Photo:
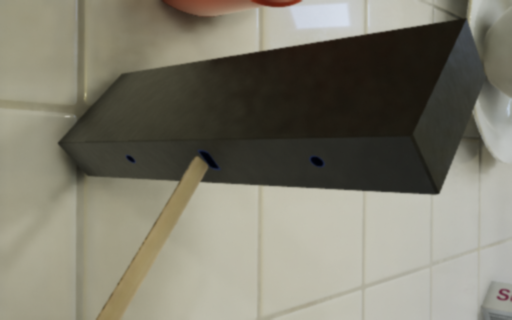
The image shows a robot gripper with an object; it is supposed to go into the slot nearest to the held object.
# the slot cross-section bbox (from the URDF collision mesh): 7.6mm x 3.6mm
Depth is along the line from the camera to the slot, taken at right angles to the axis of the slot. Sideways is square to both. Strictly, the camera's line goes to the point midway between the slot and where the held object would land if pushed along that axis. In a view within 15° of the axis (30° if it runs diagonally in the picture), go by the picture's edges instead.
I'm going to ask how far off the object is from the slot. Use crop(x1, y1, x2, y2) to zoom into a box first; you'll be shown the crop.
crop(130, 130, 240, 240)
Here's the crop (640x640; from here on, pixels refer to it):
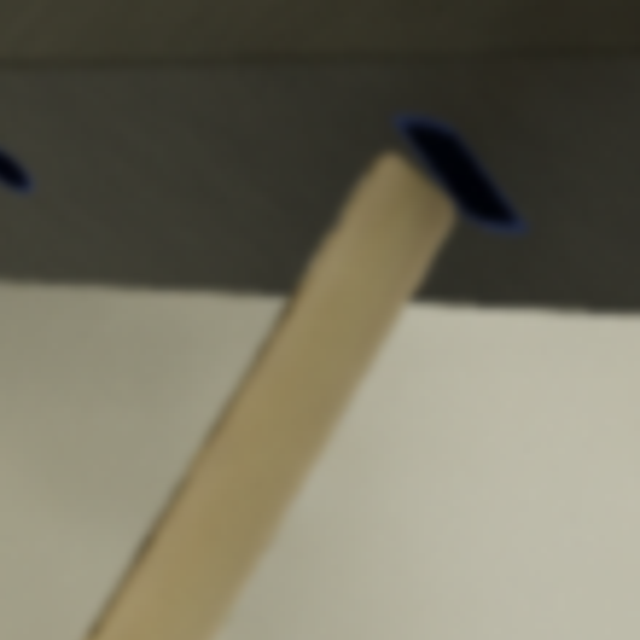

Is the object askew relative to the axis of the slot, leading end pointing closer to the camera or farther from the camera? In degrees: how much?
Farther, 5.0°

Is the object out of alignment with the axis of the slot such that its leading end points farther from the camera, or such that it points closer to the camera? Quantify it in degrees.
Farther, 5.0°

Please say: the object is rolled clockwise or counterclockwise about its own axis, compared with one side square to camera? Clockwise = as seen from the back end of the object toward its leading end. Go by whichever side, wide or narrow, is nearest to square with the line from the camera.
Clockwise

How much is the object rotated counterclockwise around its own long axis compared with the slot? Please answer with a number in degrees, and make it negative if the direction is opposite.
19.6

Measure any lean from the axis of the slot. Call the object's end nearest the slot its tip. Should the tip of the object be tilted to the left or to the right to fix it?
The tip should be tilted to the right.

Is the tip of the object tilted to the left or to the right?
The tip is tilted to the left.

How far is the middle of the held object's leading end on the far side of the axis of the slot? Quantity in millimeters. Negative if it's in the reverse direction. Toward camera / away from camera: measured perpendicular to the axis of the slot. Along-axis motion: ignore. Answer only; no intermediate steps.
-1.5

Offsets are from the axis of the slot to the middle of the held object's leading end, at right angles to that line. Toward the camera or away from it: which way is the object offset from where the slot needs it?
Toward

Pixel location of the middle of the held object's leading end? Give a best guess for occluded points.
(418, 181)

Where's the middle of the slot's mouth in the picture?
(460, 175)

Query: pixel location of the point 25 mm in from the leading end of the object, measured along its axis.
(183, 556)

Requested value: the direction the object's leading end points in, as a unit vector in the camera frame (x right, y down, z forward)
[0.39, -0.71, 0.58]

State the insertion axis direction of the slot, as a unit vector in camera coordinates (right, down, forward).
[0.47, -0.72, 0.51]

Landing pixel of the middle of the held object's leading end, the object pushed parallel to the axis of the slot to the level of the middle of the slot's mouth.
(444, 146)

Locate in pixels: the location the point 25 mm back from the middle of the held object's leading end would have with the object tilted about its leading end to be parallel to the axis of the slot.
(149, 555)

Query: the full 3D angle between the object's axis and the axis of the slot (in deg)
5.9°
